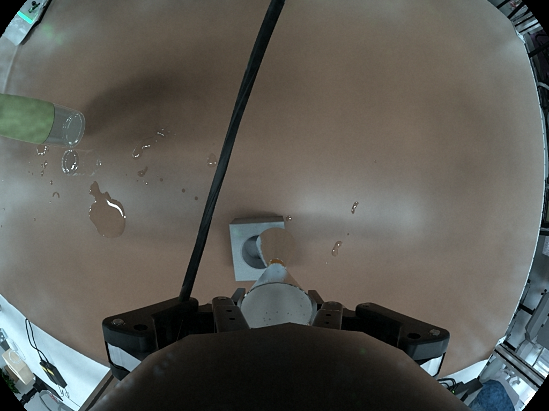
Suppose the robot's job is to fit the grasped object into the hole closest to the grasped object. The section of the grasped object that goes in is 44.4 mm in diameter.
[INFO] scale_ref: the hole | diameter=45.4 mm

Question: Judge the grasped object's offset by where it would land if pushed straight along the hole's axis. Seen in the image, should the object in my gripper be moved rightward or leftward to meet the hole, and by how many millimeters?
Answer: Leftward, 18.5 mm
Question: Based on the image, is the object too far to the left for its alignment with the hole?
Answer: No
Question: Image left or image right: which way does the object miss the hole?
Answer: Image right
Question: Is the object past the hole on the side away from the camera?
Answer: No
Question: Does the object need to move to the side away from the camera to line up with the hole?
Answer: Yes
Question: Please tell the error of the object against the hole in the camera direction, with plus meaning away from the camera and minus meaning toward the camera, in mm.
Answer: -18.8 mm
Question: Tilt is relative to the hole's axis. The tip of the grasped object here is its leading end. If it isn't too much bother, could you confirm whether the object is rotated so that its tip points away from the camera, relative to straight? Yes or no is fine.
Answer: No
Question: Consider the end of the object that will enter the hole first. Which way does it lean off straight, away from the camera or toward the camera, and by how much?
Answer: Toward the camera, 4°
